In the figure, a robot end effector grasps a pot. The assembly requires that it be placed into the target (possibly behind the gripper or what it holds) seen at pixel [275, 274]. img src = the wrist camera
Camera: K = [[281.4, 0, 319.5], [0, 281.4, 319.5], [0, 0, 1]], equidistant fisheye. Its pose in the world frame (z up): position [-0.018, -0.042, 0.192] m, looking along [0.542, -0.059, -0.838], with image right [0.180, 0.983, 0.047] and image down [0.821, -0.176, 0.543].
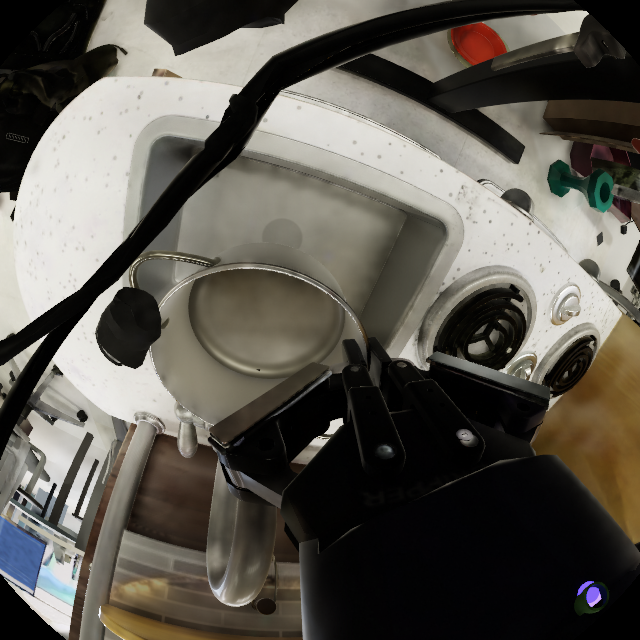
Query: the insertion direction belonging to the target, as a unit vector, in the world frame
[0.00, 0.00, -1.00]
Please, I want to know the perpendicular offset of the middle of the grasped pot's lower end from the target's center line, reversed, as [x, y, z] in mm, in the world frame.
[-25.2, 12.5, 0.0]
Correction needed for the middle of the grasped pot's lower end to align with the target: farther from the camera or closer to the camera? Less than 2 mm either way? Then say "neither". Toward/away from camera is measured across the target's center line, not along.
closer
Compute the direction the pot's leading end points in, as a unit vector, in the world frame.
[0.00, -0.01, -1.00]
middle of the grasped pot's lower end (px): (265, 315)
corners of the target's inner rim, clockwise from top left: (153, 133), (453, 227), (368, 380), (136, 322)
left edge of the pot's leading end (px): (198, 301)
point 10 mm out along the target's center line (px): (273, 279)
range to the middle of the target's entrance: 20.7 cm
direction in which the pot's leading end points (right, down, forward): [-0.06, -0.54, 0.84]
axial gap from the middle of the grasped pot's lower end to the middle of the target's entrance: 13.6 mm
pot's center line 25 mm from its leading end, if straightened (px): (261, 335)
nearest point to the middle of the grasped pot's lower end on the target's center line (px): (273, 282)
